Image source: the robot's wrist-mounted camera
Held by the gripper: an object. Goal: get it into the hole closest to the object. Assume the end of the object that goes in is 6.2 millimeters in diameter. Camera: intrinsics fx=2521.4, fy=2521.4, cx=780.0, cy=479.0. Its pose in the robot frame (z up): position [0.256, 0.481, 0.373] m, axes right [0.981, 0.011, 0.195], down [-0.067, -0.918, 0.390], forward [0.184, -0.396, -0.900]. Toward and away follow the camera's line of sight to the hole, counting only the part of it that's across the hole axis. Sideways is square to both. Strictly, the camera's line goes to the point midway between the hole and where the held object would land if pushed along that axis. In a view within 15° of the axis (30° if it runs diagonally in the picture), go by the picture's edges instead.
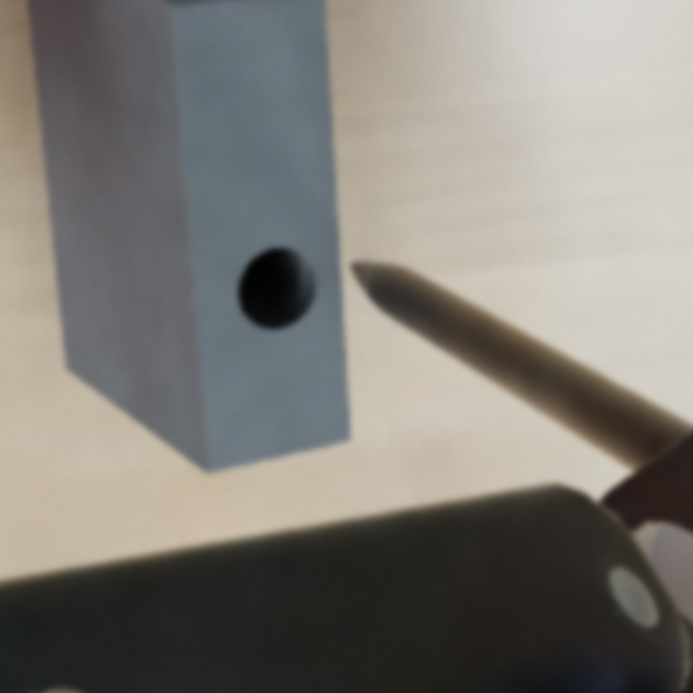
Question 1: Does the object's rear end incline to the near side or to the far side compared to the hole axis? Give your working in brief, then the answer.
Leading end at (356, 267)
50 mm back along its center line: (463, 329)
If it were straight, that would be at (562, 377)
The difference has a component of 100.3 px to the near side
At about 7.56 px/mm, that's 100.3 / 7.56 = 13.3 mm
Its rear end leans asin(13.3 / 50) = 15° that way, so its leading end points to the far side
=> Near side

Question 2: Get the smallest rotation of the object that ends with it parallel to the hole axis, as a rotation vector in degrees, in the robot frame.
[8, 13, -4]

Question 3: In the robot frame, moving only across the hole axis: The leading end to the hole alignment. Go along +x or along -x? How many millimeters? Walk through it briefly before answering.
Move toward the bottom of the picture ≈ 7.1 mm, along [-0.54, -0.80, 0.26]
Move to the far side ≈ -6.9 mm, along [0.73, -0.60, -0.32]
x: 7.1 × -0.54 + -6.9 × 0.73 = -8.9 mm
=> 8.9 mm -x

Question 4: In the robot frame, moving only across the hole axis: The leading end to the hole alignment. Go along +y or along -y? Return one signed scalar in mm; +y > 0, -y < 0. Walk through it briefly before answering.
Move toward the bottom of the picture ≈ 7.1 mm, along [-0.54, -0.80, 0.26]
Move to the far side ≈ -6.9 mm, along [0.73, -0.60, -0.32]
y: 7.1 × -0.8 + -6.9 × -0.6 = -1.5 mm
=> -1.5

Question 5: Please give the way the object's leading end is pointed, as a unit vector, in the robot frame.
[-0.20, -0.17, -0.97]

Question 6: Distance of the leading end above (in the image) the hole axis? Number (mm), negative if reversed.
+7.1

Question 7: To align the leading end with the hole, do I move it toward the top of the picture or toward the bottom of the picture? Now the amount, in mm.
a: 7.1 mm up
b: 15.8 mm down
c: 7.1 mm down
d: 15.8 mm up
c

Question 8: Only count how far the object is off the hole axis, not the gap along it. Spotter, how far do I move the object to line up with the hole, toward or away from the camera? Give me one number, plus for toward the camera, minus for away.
+6.9 mm

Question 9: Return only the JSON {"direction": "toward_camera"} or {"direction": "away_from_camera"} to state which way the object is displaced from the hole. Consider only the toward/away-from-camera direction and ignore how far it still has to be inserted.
{"direction": "away_from_camera"}

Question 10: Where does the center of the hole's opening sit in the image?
(277, 288)

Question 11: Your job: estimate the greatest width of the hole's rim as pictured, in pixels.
84

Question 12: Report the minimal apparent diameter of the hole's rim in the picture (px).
74

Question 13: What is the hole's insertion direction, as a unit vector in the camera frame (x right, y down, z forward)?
[-0.58, -0.31, 0.75]

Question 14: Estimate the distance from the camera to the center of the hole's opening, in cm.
32.2 cm

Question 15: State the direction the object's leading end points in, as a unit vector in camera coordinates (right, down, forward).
[-0.38, -0.21, 0.90]

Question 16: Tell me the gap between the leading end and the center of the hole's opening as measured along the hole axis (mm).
2.4

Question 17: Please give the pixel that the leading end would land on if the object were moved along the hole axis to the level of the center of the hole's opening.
(347, 262)

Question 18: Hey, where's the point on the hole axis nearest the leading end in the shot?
(286, 293)

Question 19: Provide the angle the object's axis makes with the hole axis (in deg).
15
